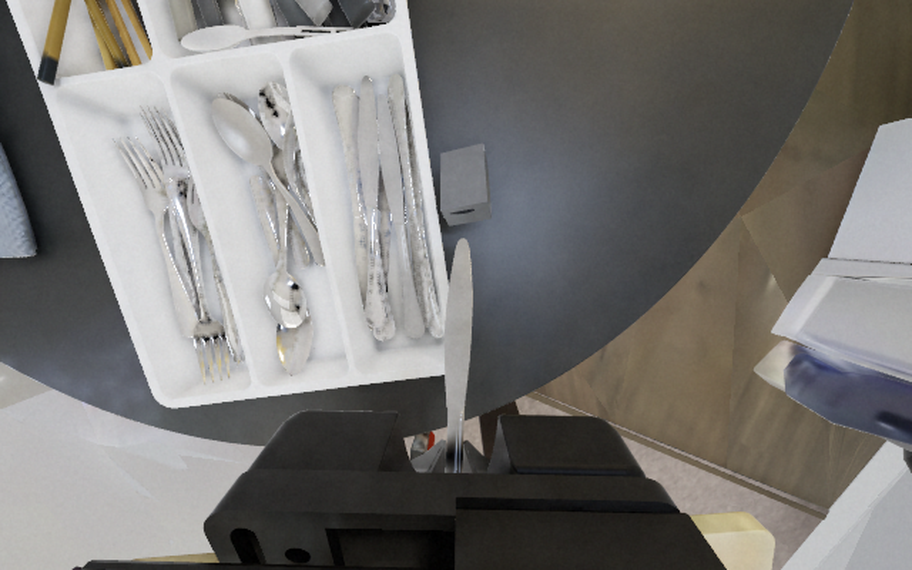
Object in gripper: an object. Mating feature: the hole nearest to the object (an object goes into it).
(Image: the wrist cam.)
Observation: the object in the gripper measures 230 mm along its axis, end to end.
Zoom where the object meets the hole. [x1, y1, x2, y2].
[400, 160, 550, 310]
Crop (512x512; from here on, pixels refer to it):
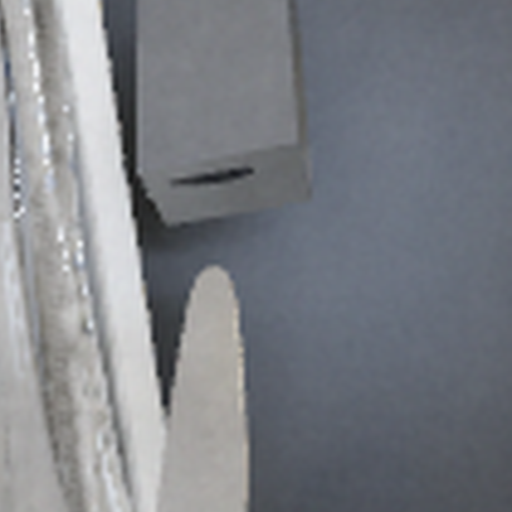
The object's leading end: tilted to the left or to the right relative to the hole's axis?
Right
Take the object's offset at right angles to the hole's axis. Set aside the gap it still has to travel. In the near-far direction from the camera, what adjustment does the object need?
Move it nearer the camera.
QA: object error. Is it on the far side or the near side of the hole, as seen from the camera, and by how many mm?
Far side, 6 mm
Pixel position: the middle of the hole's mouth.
(211, 178)
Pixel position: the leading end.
(213, 267)
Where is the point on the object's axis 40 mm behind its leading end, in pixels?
(206, 441)
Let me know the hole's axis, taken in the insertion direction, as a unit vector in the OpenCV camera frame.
[-0.02, -0.93, 0.37]
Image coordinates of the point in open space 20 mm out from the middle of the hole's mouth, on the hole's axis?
(214, 258)
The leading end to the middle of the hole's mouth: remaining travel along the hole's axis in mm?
19 mm
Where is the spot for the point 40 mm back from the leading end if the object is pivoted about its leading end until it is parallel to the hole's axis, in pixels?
(218, 442)
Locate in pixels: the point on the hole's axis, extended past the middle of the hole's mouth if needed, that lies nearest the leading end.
(213, 253)
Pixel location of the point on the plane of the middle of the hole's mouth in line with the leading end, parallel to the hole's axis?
(211, 194)
